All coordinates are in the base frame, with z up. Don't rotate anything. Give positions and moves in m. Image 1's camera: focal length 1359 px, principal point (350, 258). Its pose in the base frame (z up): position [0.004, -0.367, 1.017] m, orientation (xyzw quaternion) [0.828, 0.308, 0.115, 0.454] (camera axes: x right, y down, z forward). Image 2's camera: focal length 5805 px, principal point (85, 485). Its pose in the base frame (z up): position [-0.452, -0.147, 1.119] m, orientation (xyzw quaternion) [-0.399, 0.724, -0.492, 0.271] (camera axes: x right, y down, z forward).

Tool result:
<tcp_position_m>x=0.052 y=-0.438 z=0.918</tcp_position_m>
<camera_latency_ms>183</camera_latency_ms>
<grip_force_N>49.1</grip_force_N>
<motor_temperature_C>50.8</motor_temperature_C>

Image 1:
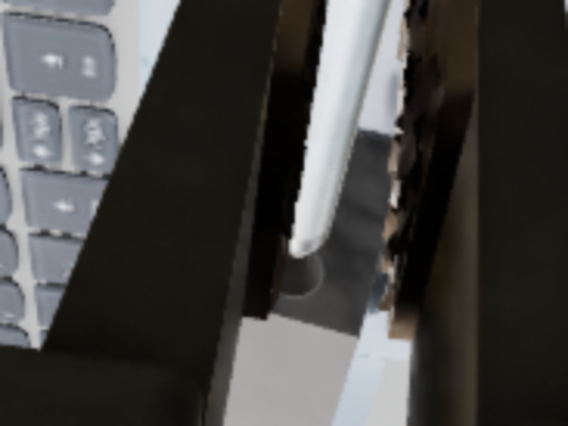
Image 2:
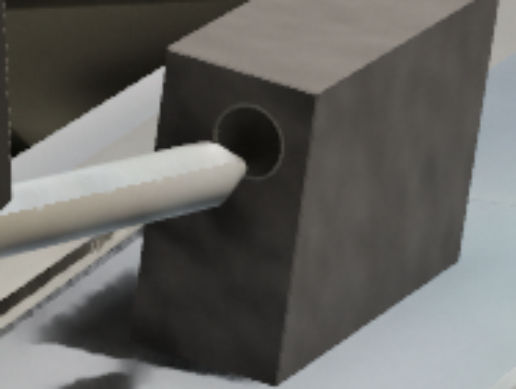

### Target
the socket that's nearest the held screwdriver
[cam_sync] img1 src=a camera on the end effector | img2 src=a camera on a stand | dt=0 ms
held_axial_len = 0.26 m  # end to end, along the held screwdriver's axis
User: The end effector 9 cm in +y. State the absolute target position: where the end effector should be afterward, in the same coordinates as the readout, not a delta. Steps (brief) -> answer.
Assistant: Now at x=0.052 y=-0.438 z=0.918
Move by x=0.000 y=0.090 z=0.000
x: 0.052 + 0.000 = 0.052
y: -0.438 + 0.090 = -0.348
z: 0.918 + 0.000 = 0.918
=> x=0.052 y=-0.348 z=0.918
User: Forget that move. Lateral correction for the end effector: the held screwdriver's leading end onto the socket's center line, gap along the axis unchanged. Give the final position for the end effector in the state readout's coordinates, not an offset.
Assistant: x=0.052 y=-0.438 z=0.921
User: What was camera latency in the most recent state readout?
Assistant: 183 ms
